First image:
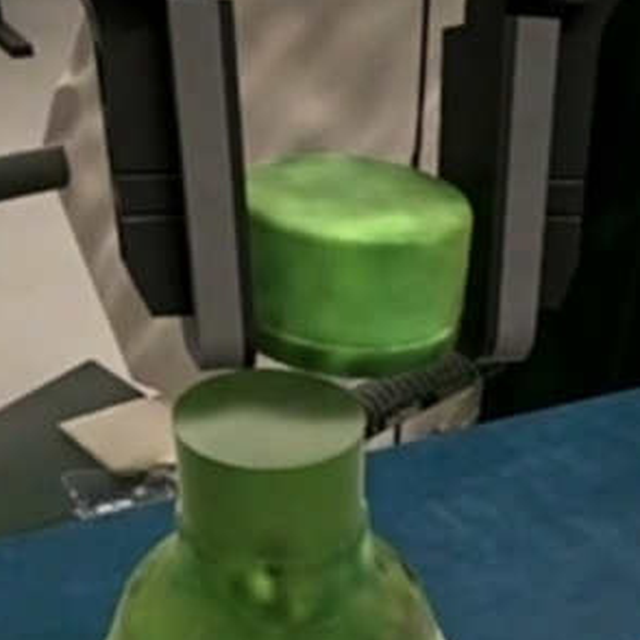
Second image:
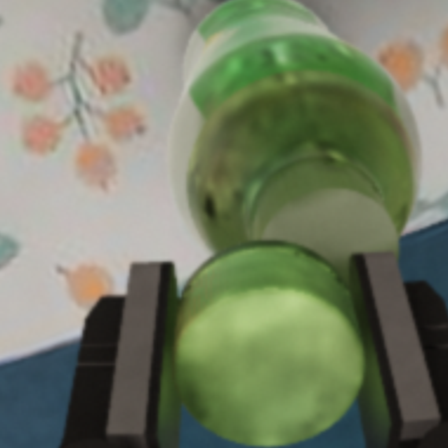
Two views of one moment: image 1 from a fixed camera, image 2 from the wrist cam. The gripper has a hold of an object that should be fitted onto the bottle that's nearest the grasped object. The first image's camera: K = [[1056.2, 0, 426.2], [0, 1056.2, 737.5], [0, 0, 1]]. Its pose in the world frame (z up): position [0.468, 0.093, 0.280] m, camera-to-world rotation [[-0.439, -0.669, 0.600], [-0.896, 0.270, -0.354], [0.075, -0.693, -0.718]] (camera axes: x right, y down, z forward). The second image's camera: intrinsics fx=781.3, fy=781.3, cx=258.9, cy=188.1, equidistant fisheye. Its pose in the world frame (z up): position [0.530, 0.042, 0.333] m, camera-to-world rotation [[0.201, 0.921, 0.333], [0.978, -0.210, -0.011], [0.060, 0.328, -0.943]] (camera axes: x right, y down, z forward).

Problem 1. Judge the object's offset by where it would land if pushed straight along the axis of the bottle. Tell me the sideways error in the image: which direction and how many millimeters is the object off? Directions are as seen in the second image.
Left, 13.4 mm
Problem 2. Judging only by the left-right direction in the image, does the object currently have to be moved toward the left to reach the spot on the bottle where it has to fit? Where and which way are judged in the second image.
No
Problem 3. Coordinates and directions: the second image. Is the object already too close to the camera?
No
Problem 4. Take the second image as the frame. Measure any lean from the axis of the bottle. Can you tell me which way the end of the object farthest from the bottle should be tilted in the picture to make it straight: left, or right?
Right
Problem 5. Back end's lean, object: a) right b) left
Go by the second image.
b
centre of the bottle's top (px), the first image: (269, 414)
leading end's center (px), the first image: (346, 325)
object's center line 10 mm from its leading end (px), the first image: (350, 248)
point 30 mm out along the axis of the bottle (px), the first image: (260, 167)
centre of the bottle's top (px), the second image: (329, 255)
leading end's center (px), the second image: (265, 320)
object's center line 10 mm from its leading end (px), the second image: (267, 350)
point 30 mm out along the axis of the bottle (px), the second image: (359, 341)
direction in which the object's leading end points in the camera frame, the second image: [-0.02, -0.33, 0.94]
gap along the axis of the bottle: 7.5 mm
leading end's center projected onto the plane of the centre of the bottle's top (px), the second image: (262, 300)
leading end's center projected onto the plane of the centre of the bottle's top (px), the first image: (345, 378)
